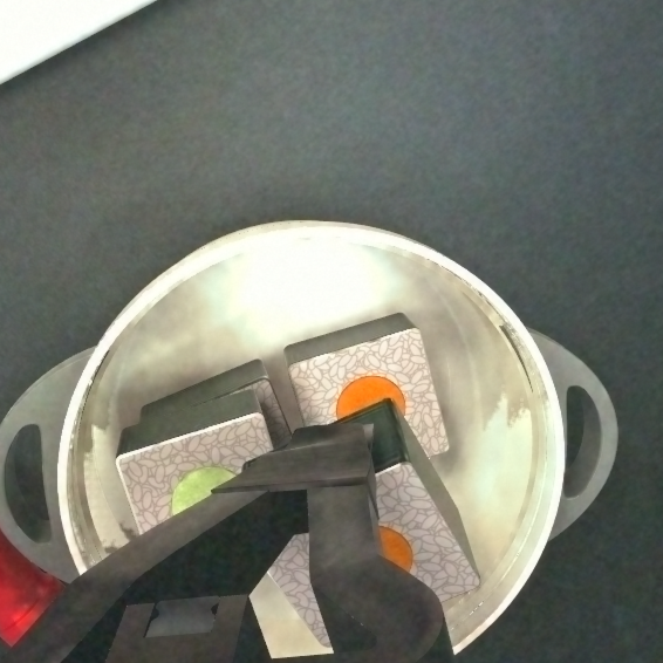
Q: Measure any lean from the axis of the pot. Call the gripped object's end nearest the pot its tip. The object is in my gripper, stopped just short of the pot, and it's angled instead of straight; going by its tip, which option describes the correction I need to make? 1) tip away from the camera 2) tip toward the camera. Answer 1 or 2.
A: 1
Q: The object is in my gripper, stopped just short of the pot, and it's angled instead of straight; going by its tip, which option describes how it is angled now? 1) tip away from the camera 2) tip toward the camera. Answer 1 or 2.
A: 2
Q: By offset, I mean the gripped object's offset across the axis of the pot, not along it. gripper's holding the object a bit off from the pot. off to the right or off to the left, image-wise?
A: to the right
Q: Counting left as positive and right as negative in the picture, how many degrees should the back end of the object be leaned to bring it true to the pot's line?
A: -7.0°
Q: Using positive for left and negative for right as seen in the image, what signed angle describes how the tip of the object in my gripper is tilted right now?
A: -7.0°
